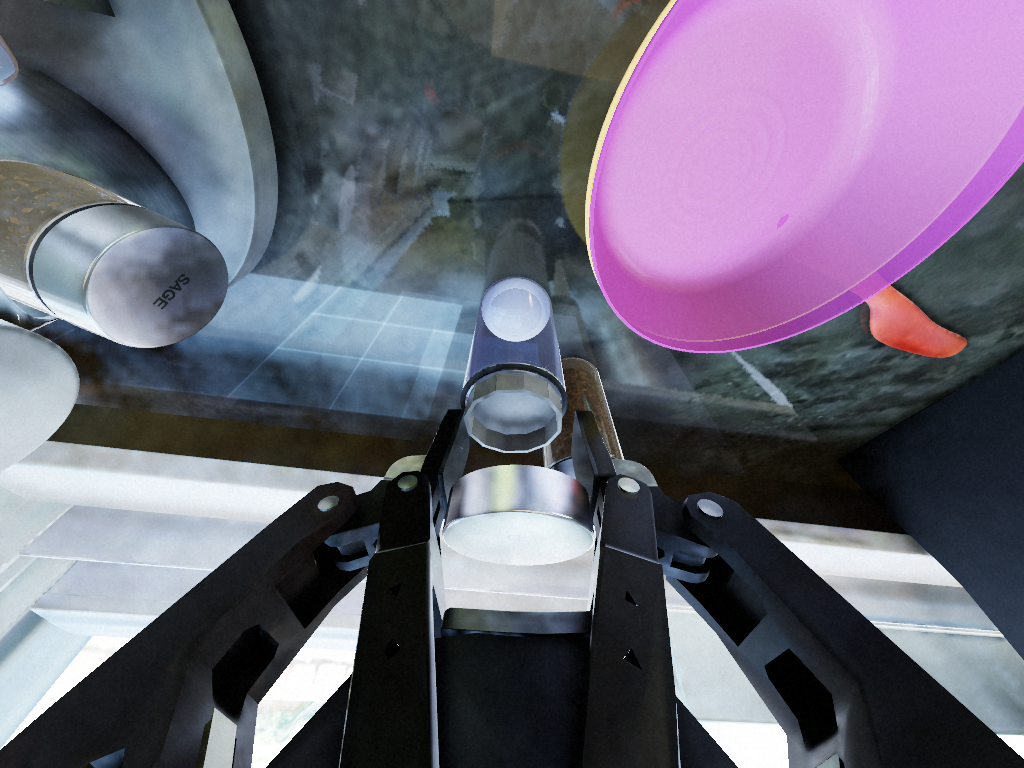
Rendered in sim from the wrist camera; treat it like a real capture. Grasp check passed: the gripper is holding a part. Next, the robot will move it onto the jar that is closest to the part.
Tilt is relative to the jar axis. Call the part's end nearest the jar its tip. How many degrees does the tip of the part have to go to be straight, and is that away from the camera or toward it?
2°, away from the camera

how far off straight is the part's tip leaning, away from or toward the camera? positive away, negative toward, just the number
-2°

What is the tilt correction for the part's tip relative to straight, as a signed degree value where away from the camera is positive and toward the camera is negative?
+2°

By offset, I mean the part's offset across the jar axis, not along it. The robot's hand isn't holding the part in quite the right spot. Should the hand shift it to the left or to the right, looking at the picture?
It should shift it to the left.

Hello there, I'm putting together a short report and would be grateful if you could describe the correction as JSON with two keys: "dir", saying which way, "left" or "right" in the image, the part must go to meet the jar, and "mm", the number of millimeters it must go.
{"dir": "left", "mm": 2.2}

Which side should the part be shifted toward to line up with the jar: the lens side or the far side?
the lens side
